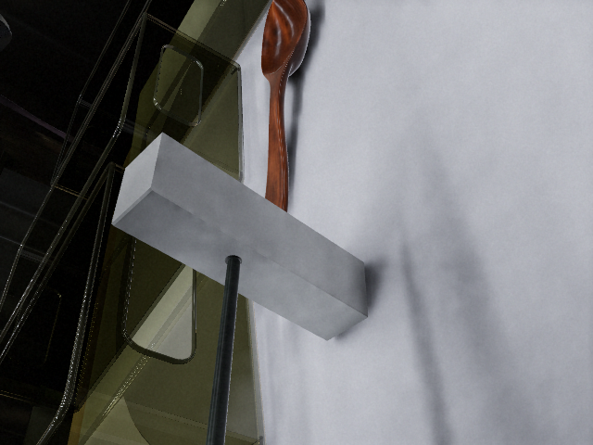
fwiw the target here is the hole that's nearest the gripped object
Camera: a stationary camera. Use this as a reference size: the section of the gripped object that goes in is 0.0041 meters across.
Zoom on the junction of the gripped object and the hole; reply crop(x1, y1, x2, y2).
crop(180, 230, 300, 350)
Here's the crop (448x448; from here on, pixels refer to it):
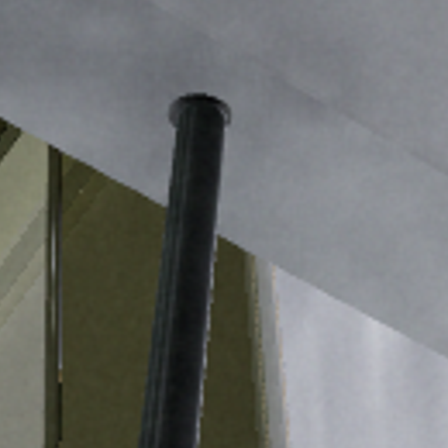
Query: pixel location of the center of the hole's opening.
[199, 114]
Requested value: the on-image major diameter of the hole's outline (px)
66
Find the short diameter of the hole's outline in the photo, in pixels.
42
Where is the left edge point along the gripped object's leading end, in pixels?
[178, 107]
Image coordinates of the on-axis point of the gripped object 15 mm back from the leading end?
[187, 261]
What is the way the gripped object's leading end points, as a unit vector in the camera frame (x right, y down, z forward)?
[0.02, -0.73, 0.68]
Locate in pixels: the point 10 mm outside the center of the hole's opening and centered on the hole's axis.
[191, 211]
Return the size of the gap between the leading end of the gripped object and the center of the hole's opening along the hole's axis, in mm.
4
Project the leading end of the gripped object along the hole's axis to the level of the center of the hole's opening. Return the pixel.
[205, 75]
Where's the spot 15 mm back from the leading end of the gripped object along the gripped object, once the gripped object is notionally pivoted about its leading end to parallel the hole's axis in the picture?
[190, 261]
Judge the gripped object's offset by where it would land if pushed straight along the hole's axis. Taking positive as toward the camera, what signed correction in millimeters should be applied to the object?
-5 mm
